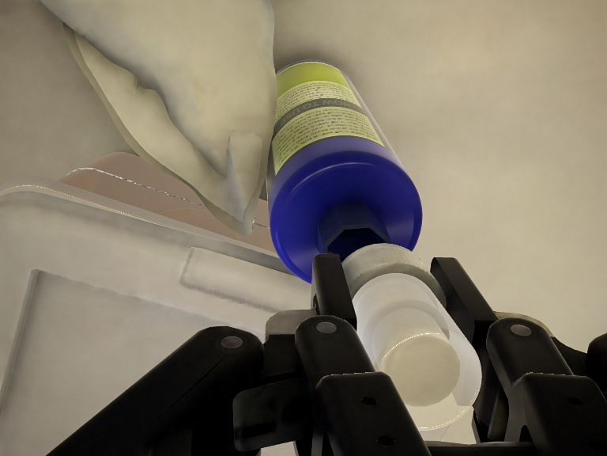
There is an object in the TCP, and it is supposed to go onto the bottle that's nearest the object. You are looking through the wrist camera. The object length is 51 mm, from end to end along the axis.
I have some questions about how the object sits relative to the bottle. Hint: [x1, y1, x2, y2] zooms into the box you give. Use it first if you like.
[230, 116, 570, 456]
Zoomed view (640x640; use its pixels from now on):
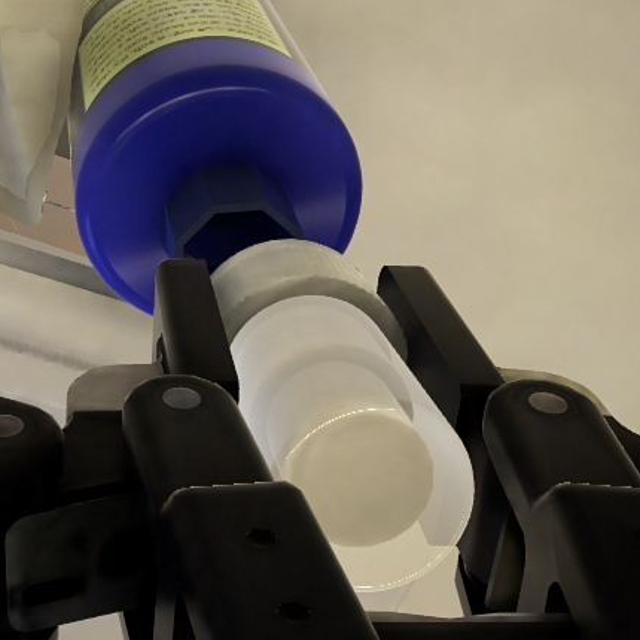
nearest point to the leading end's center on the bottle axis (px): [265, 338]
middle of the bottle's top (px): [239, 261]
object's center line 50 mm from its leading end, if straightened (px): [377, 588]
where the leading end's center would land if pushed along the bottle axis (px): [256, 256]
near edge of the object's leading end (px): [252, 245]
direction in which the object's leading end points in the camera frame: [-0.06, -0.24, 0.97]
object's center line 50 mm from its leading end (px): [369, 496]
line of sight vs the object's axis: 22°
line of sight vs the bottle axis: 31°
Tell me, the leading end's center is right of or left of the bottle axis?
right
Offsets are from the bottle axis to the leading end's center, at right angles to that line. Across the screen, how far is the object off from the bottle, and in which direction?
2.8 mm to the right
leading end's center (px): [284, 332]
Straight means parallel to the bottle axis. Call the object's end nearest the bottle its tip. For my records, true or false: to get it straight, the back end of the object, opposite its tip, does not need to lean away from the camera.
False
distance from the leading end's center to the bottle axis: 2.8 mm
